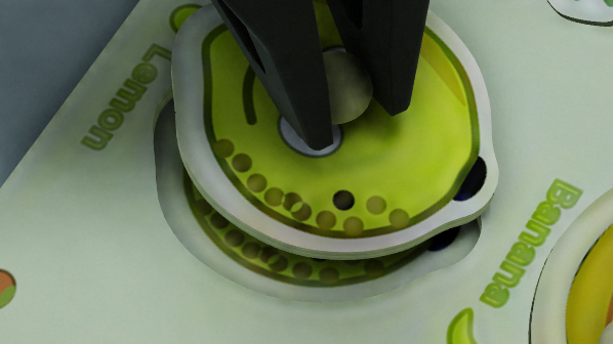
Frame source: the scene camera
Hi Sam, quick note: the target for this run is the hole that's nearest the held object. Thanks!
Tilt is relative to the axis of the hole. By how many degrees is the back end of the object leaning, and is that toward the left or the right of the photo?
3°, toward the right.
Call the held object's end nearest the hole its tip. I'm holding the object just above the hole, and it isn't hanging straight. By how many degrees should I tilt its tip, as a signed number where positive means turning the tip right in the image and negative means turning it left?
3°
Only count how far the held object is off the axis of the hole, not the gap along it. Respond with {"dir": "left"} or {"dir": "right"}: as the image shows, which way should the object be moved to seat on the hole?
{"dir": "left"}
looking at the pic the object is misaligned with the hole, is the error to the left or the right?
to the right
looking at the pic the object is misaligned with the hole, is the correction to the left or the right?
to the left
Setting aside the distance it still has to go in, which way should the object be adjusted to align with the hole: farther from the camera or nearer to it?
Nearer
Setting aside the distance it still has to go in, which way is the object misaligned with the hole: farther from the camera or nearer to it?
Farther
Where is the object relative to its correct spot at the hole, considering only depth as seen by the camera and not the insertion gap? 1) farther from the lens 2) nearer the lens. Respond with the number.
1
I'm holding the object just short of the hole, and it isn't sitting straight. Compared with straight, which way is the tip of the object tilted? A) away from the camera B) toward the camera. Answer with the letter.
A
